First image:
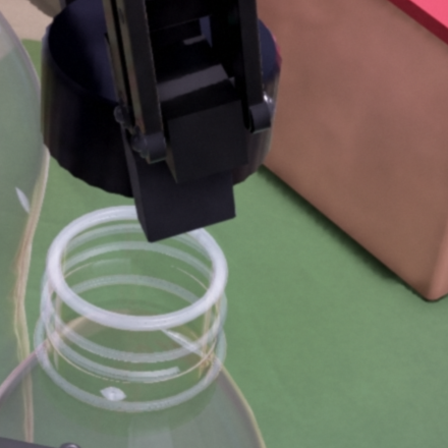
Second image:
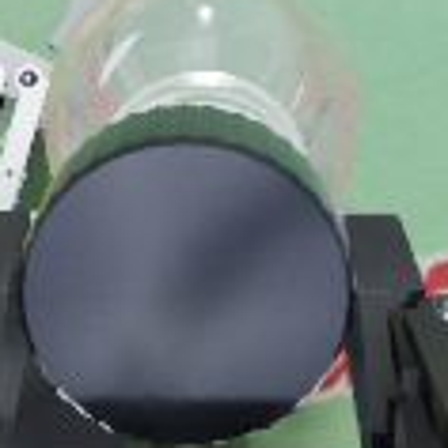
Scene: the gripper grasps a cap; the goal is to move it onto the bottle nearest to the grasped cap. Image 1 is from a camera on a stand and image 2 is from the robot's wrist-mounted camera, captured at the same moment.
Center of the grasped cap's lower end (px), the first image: [157, 128]
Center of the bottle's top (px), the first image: [137, 260]
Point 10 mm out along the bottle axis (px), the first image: [141, 219]
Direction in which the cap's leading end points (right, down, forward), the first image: [-0.10, 0.77, 0.63]
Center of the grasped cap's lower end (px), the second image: [187, 253]
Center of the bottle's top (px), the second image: [201, 208]
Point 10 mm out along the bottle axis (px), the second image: [201, 226]
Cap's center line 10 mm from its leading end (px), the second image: [186, 279]
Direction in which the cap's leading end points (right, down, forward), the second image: [-0.05, -0.27, 0.96]
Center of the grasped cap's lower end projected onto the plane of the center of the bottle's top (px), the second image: [189, 196]
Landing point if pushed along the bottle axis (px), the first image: [145, 253]
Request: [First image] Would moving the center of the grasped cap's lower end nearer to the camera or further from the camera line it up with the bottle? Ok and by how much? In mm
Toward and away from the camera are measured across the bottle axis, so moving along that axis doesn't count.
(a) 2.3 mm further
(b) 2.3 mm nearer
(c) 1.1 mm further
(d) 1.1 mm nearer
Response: b
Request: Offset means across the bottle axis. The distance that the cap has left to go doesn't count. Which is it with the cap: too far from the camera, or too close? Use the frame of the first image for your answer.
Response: Too far from the camera, 2.3 mm.
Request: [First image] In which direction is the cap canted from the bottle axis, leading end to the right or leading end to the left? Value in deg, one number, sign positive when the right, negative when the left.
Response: 1
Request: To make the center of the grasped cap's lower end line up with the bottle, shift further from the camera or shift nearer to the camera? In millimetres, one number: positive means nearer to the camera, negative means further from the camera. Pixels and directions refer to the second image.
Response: -1.9
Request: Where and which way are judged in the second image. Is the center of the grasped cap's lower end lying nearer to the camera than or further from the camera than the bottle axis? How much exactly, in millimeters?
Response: 1.9 mm nearer
